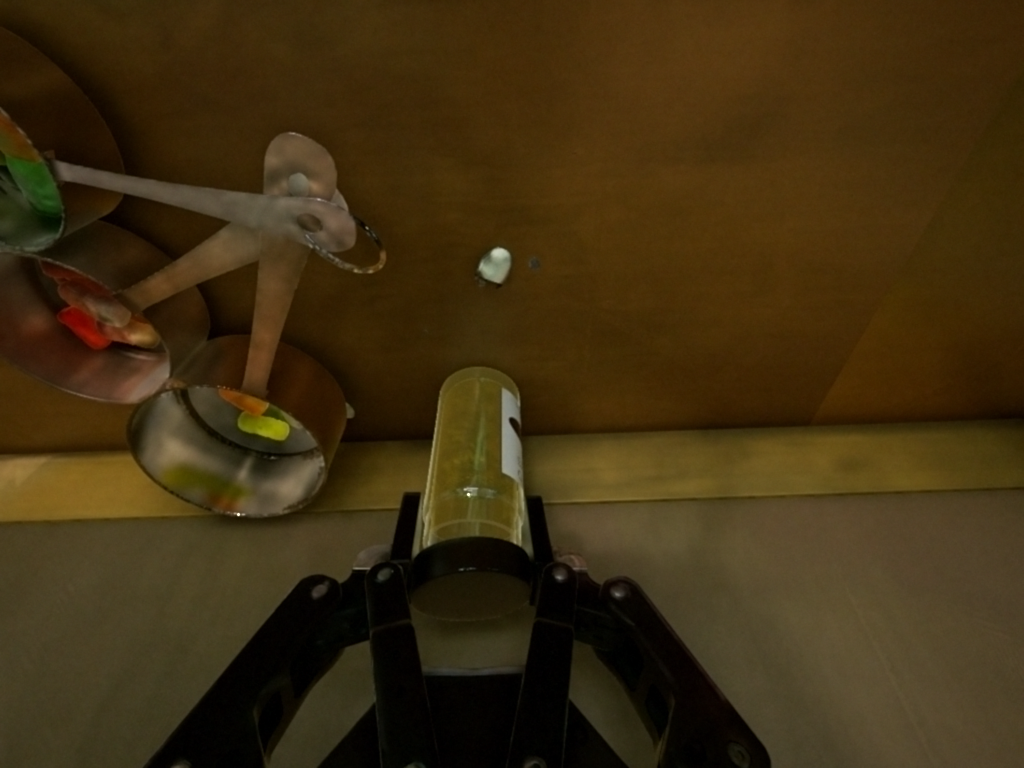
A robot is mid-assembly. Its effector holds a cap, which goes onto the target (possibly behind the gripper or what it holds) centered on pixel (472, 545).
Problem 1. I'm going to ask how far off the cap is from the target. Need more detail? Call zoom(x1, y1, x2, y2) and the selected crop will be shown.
zoom(380, 450, 580, 650)
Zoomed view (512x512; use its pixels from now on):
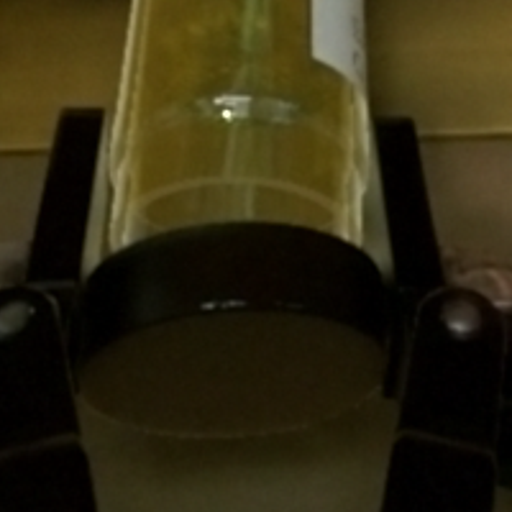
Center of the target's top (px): (236, 244)
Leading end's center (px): (233, 295)
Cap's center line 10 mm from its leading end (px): (234, 364)
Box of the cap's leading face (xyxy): [80, 219, 383, 358]
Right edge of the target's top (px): (361, 247)
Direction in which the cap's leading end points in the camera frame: [-0.08, -0.68, 0.73]
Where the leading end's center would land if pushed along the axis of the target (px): (236, 236)
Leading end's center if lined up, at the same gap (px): (233, 302)
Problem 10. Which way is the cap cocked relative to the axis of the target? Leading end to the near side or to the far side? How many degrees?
Near side, 1°
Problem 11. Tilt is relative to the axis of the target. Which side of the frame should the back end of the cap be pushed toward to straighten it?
Left
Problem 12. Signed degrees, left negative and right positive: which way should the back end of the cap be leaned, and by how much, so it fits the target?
-4°
